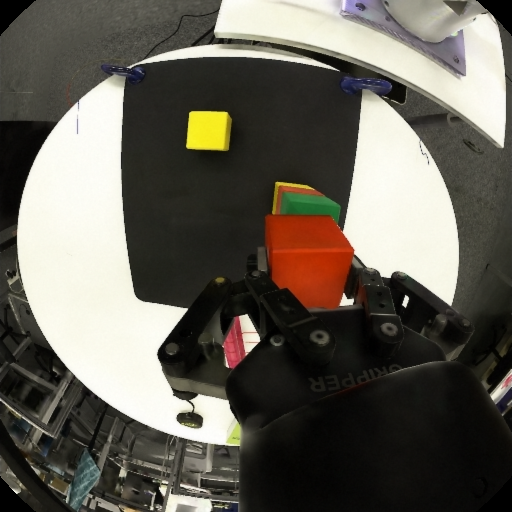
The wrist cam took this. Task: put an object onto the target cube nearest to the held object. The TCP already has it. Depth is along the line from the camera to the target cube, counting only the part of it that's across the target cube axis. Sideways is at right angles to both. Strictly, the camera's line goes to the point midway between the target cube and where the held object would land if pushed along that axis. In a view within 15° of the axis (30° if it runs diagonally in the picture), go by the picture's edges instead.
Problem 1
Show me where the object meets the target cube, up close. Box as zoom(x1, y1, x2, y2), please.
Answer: zoom(210, 160, 360, 310)
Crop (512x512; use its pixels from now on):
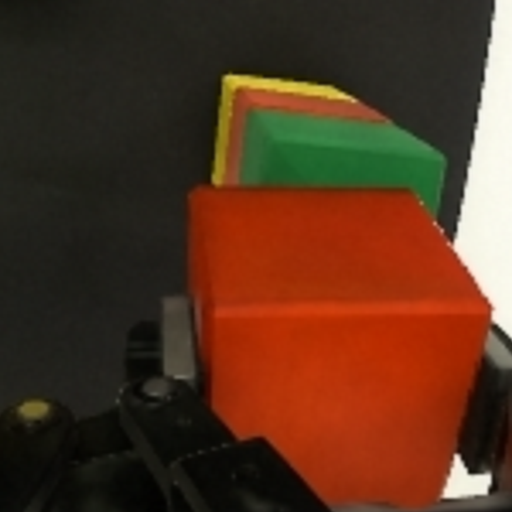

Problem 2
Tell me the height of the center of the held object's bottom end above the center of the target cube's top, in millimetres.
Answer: 28.5 mm

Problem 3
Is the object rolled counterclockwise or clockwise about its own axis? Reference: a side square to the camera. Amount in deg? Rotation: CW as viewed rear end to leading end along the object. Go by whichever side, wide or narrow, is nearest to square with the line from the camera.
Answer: Clockwise, 19 deg

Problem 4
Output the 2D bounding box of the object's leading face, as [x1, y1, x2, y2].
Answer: [188, 184, 414, 373]

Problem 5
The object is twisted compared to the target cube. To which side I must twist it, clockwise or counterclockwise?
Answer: Clockwise

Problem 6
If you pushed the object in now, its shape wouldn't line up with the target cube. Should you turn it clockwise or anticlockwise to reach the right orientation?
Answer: Turn it clockwise.

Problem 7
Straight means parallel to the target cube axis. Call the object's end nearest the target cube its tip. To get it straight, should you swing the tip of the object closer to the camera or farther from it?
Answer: farther

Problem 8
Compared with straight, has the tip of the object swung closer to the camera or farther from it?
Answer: closer

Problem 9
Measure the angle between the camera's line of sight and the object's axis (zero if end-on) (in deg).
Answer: 32 deg

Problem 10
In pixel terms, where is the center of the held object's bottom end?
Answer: (297, 284)

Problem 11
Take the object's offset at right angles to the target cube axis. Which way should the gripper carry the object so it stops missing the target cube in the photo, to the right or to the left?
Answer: It should carry it to the right.

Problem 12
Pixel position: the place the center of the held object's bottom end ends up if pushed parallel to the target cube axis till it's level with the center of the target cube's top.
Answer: (279, 245)

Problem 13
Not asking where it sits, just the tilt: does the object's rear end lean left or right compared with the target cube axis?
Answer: Left

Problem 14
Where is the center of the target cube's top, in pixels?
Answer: (347, 236)

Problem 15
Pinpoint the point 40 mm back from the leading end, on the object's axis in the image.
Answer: (328, 392)

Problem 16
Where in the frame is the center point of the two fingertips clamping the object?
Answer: (307, 328)
